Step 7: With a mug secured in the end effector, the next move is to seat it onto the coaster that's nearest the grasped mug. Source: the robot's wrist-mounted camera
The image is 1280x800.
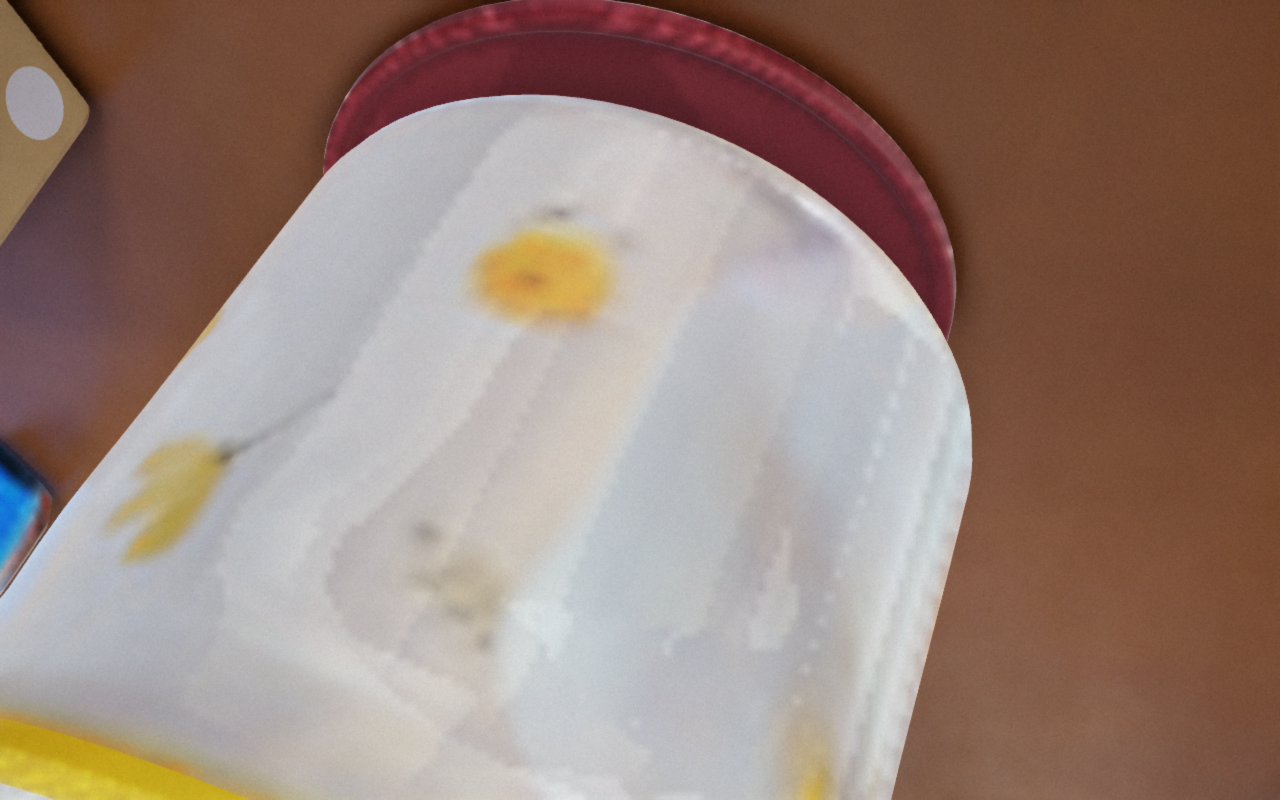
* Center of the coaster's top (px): (627, 278)
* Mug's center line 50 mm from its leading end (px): (470, 697)
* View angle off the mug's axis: 51.5°
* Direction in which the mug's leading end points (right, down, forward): [0.34, -0.72, 0.61]
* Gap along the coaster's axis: 18.3 mm
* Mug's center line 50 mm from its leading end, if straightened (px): (515, 725)
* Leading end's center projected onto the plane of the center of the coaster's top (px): (663, 264)
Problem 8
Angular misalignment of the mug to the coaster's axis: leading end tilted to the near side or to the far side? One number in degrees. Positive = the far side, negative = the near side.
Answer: 3.1
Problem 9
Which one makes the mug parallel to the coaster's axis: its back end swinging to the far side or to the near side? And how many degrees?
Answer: Far side, 3.1°
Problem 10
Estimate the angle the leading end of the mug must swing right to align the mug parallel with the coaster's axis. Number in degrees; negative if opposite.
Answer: -6.4
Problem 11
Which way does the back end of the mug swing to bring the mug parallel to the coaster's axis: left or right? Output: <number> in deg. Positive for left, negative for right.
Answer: -6.4
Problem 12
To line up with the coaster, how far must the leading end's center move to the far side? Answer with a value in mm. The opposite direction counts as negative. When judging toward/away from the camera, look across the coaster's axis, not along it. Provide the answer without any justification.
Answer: 5.4
